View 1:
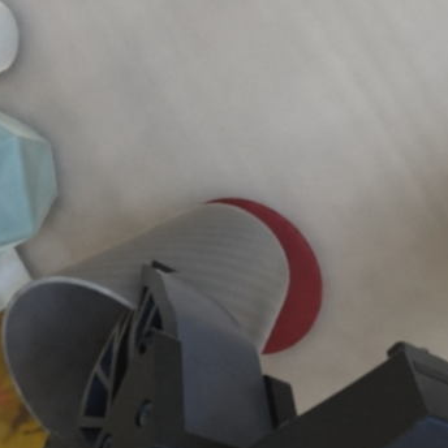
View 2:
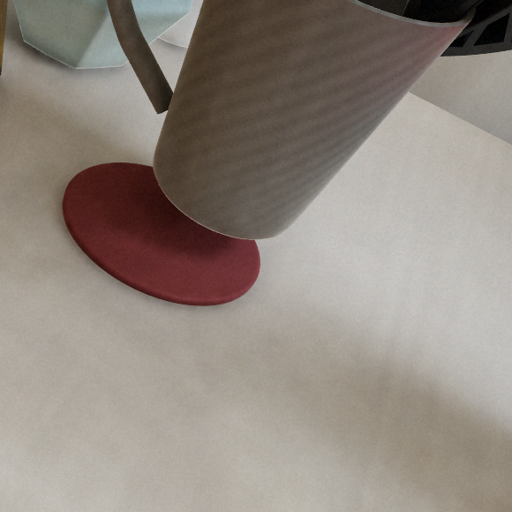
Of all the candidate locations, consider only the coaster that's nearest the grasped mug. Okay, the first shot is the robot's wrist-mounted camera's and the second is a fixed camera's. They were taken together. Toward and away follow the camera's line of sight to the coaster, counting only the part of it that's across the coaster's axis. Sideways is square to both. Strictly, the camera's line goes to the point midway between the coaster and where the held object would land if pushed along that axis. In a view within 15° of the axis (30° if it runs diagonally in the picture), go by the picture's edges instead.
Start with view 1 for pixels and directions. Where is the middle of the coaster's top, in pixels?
(238, 281)
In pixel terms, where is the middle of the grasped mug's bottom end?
(226, 265)
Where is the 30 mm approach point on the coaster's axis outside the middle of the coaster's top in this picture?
(210, 307)
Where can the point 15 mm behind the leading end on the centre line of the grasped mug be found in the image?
(212, 279)
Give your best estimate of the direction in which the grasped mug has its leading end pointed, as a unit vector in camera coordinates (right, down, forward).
[0.51, -0.23, 0.83]
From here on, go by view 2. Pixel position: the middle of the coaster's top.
(164, 226)
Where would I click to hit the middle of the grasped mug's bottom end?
(222, 189)
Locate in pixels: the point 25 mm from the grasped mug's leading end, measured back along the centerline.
(248, 141)
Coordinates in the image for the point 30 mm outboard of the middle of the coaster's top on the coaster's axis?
(192, 168)
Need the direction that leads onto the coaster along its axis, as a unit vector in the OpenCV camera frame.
[-0.31, 0.68, 0.67]
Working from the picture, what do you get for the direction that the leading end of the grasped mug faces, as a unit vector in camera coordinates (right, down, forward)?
[-0.30, 0.64, 0.71]
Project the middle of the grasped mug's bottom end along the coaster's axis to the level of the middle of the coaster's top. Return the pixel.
(202, 227)
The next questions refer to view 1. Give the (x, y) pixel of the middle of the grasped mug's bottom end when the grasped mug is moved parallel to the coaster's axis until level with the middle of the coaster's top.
(245, 249)
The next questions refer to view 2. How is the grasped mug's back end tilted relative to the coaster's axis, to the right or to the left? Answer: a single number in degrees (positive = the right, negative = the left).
+0.9
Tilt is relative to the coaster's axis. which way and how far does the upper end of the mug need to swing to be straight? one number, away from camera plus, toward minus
+3.1°
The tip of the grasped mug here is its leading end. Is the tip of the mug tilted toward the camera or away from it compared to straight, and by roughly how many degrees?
Away from the camera, 3.1°
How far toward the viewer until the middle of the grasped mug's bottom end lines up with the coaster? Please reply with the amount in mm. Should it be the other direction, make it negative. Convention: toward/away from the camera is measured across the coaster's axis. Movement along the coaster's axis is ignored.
+12.7
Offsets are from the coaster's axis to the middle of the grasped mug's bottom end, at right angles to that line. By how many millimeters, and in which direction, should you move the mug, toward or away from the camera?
12.7 mm toward the camera
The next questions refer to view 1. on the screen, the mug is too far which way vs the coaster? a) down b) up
b
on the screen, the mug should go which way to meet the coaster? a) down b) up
a
